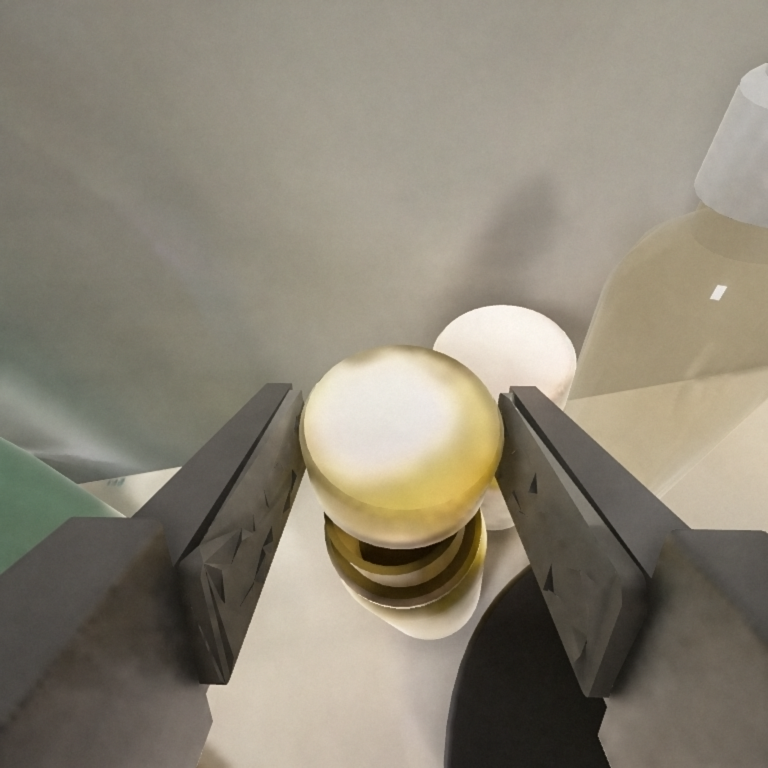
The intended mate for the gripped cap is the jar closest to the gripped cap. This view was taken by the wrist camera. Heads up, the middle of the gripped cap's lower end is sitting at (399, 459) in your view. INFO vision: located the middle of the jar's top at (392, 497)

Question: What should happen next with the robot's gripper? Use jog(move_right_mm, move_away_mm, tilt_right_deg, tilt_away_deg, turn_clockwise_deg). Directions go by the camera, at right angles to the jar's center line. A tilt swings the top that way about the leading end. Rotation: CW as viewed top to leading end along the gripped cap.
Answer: jog(-3.6, -4.0, -10, 1, 0)
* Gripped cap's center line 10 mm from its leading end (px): (400, 429)
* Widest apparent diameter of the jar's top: 145 px
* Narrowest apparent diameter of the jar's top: 137 px
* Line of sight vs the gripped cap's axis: 27 degrees
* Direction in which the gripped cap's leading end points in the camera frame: [0.00, 0.62, 0.79]
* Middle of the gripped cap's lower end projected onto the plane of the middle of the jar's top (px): (403, 471)
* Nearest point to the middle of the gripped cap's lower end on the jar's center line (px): (387, 486)
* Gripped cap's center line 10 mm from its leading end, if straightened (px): (390, 431)
